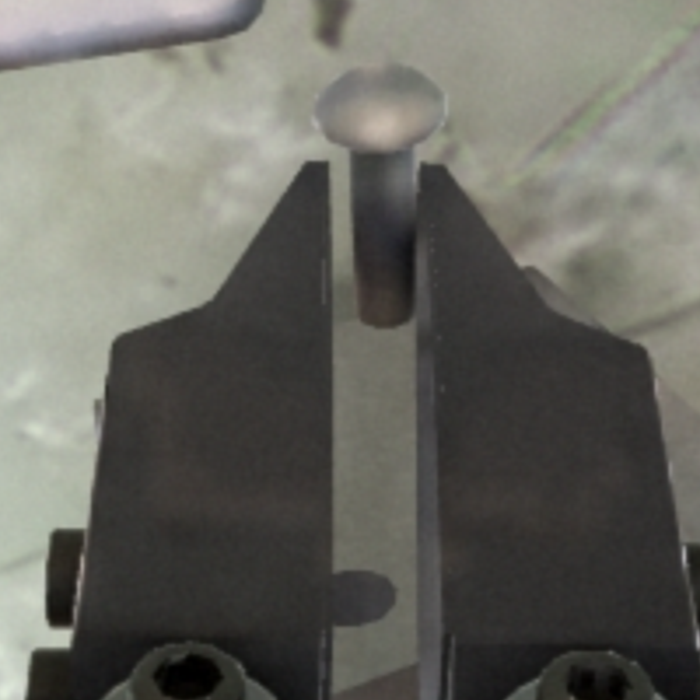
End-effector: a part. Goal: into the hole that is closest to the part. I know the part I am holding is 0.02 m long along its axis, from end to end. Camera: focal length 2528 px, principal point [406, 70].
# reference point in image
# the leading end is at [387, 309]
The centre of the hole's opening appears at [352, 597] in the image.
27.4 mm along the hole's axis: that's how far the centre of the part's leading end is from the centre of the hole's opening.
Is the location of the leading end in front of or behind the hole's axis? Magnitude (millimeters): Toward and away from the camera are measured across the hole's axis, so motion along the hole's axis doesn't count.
in front, 1.6 mm

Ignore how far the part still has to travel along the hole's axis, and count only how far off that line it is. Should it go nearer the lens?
No

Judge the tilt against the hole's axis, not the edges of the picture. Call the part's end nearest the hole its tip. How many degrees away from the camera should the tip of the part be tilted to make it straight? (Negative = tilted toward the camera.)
-9°

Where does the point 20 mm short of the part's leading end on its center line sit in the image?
[380, 86]

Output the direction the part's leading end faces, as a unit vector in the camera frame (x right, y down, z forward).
[0.02, 0.81, 0.58]

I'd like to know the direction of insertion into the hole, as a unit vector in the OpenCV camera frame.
[0.03, 0.89, 0.45]

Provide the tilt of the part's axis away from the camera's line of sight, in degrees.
49°

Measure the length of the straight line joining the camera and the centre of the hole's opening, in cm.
20.1 cm

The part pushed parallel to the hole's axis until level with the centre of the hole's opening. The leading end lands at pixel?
[398, 608]

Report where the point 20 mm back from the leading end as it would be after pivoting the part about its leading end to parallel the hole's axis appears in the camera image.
[377, 63]

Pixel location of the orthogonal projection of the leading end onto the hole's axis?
[337, 299]
